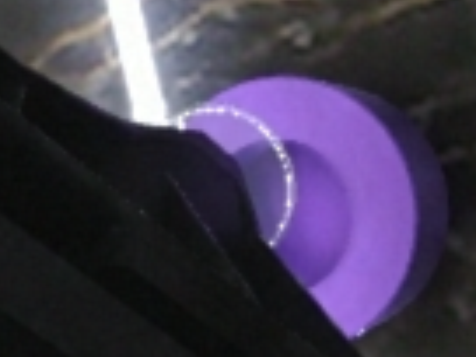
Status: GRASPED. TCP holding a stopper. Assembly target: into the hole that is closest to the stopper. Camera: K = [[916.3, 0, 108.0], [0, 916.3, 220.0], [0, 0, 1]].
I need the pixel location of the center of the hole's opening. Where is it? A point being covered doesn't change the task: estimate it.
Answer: (274, 217)
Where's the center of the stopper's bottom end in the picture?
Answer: (216, 187)
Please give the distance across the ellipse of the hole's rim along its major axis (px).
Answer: 157 px
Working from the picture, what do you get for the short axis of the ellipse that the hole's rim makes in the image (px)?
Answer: 147 px
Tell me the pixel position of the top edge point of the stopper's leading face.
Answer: (202, 102)
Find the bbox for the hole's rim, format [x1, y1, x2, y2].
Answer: [204, 138, 351, 295]
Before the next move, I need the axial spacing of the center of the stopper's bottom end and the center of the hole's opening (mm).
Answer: 26.1 mm
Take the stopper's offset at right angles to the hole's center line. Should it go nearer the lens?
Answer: Yes
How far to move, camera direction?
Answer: 2.2 mm toward the camera.
